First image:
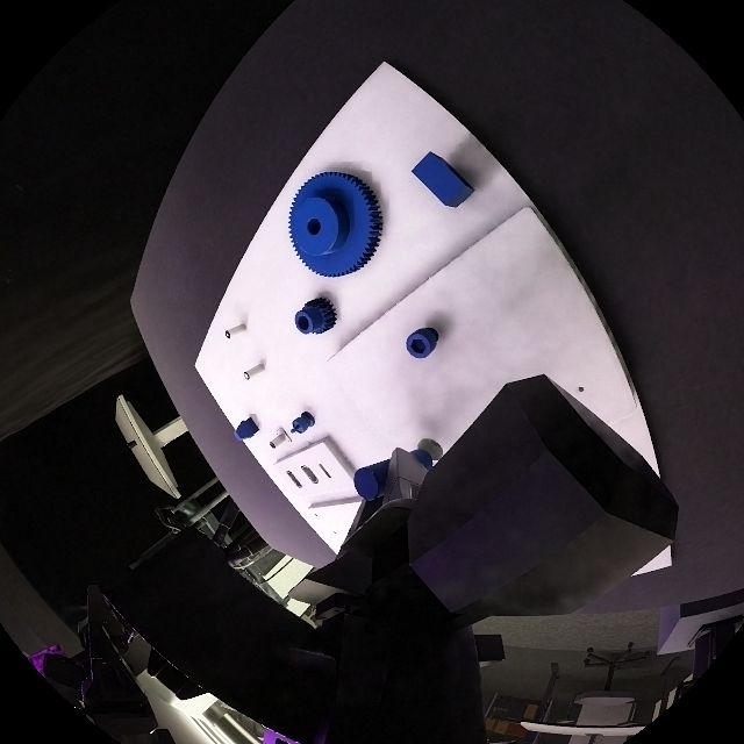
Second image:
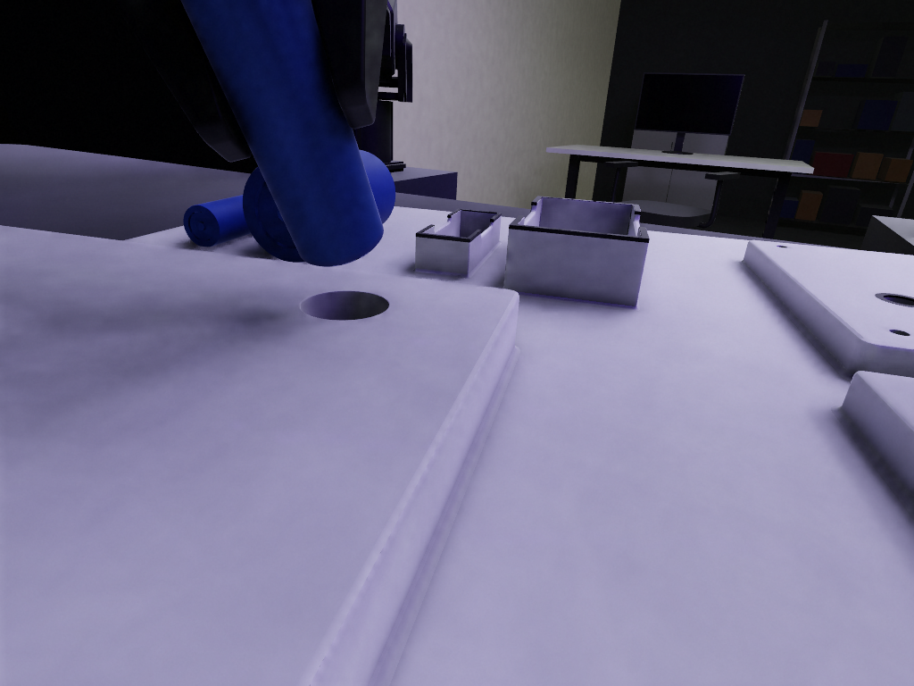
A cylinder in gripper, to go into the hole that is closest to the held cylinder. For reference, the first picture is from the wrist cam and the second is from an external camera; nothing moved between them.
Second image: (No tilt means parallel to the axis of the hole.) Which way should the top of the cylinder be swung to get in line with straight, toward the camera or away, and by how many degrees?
Away from the camera, 20°
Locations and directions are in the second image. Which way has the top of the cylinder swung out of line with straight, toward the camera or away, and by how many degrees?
Toward the camera, 20°
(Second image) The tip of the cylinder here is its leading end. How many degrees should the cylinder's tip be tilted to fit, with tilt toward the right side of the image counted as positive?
-16°
